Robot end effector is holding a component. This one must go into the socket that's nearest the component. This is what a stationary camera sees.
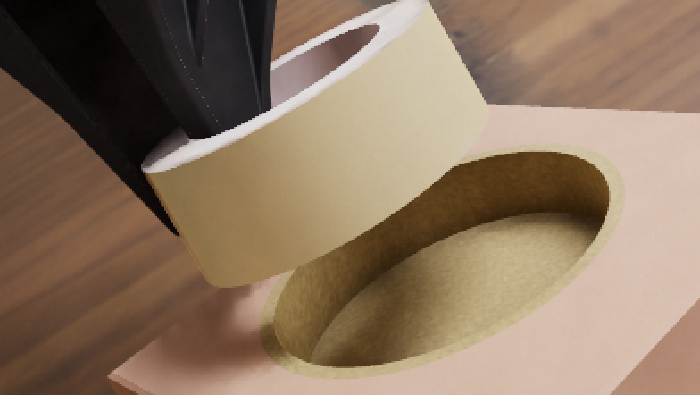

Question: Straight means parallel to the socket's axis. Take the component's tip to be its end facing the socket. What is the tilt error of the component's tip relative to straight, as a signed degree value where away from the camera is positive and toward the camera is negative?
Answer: -6°
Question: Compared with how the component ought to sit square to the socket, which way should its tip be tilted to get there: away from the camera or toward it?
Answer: Away from the camera
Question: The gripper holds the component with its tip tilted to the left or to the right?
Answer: The tip is tilted to the right.
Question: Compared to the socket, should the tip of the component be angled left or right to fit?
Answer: Left.
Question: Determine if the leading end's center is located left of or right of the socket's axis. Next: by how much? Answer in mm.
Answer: 12 mm left
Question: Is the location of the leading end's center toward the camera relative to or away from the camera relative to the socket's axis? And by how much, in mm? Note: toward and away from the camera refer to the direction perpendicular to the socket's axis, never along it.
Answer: 15 mm away
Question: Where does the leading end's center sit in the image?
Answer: (346, 186)
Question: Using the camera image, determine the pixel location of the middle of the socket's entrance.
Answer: (438, 247)
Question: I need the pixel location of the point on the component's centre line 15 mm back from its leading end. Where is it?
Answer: (311, 125)
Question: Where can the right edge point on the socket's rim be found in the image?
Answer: (598, 168)
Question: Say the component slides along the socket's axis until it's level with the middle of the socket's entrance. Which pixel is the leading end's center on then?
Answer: (373, 245)
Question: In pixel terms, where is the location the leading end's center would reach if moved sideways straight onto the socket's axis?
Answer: (409, 185)
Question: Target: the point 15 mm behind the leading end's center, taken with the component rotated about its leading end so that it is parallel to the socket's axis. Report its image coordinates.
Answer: (318, 124)
